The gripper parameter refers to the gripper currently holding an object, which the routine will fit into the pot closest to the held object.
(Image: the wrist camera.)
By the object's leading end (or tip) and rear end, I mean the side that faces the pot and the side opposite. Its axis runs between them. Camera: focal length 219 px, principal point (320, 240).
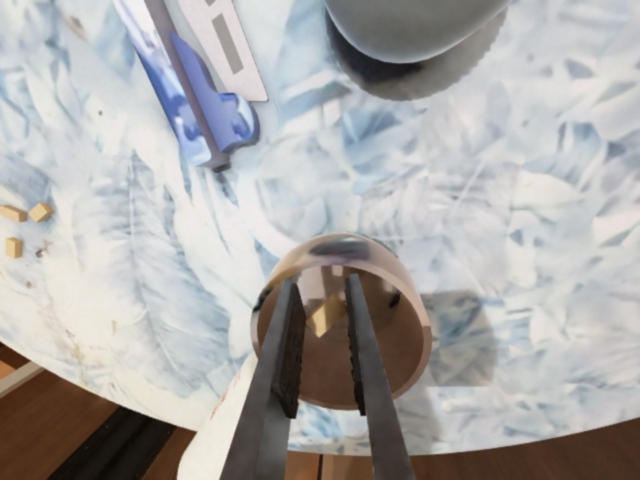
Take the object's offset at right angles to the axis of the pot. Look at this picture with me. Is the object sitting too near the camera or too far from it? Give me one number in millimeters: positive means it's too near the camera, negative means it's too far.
+21 mm

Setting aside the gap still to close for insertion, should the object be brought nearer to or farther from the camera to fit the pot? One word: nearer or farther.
farther

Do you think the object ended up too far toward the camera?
Yes

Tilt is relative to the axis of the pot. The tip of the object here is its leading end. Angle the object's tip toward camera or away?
toward

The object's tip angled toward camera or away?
away

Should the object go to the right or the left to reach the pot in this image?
The right

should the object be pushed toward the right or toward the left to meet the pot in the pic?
toward the right
